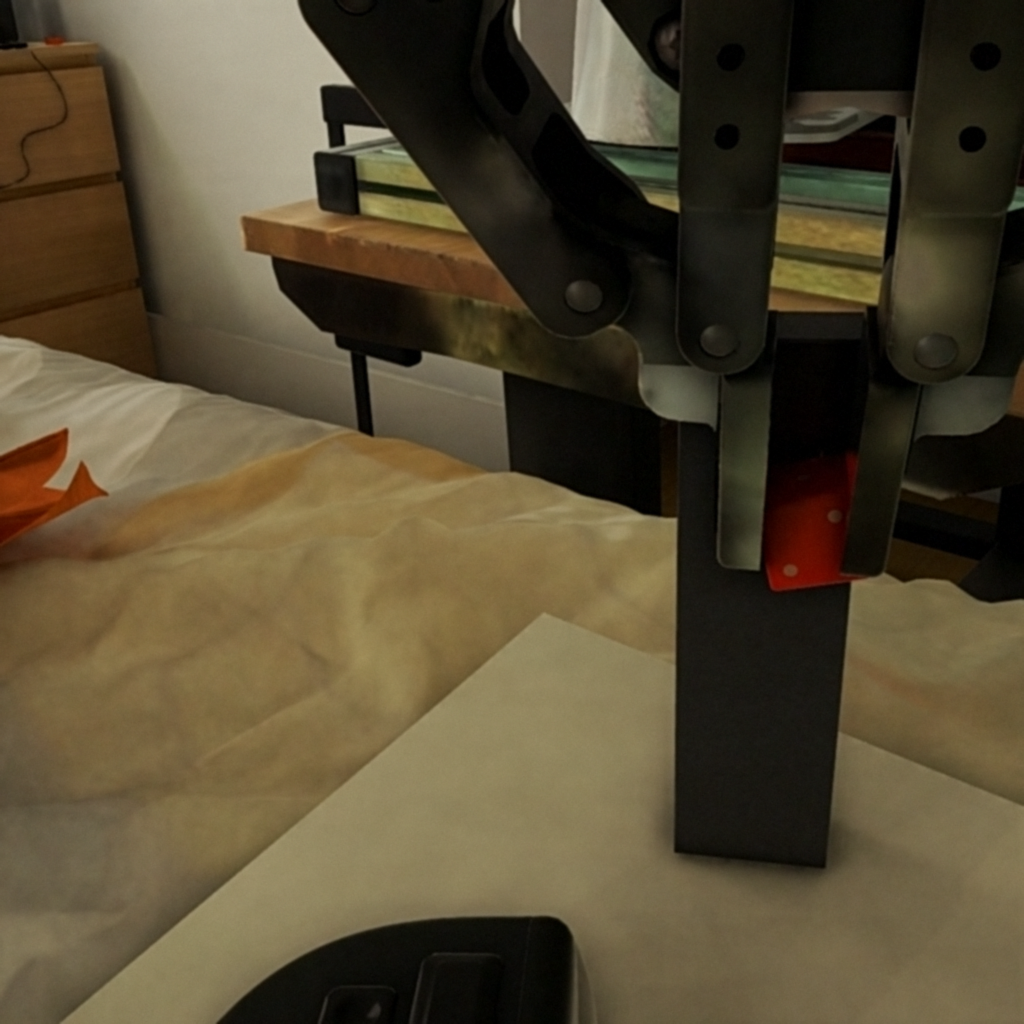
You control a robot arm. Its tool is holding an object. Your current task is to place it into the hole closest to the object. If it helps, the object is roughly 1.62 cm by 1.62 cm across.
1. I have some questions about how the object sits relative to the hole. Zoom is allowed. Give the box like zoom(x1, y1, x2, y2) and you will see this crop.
zoom(640, 340, 1010, 710)
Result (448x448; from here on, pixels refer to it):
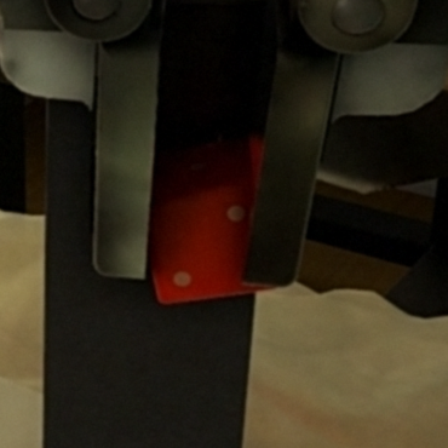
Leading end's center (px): (209, 193)
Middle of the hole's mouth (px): (153, 182)
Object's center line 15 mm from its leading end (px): (208, 242)
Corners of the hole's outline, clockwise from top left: (91, 122), (222, 127), (214, 241), (88, 235)
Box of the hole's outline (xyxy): [88, 122, 222, 241]
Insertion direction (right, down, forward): [0.21, -0.45, 0.87]
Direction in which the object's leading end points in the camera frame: [0.23, -0.44, 0.87]
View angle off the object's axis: 25.5°
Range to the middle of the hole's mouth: 20.5 cm
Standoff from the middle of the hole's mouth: 4.2 mm
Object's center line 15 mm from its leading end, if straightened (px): (211, 244)
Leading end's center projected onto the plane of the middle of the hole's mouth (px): (208, 180)
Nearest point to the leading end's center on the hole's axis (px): (153, 195)
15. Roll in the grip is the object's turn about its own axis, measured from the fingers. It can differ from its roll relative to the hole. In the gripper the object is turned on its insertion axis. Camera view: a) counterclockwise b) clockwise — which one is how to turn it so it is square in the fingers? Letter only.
b
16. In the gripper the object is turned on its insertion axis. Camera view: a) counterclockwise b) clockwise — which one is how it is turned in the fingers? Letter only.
a
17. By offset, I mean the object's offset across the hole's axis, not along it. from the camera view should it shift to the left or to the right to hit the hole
to the left
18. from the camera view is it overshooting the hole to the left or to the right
to the right
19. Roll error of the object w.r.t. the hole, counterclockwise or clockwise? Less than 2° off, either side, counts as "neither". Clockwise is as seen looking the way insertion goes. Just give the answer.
Counterclockwise
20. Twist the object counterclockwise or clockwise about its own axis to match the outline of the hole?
Clockwise
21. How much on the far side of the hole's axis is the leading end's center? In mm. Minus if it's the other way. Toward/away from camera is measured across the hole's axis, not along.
-0.2
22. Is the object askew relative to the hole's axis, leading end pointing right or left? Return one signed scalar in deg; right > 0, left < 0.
1.2
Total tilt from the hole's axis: 1.3°
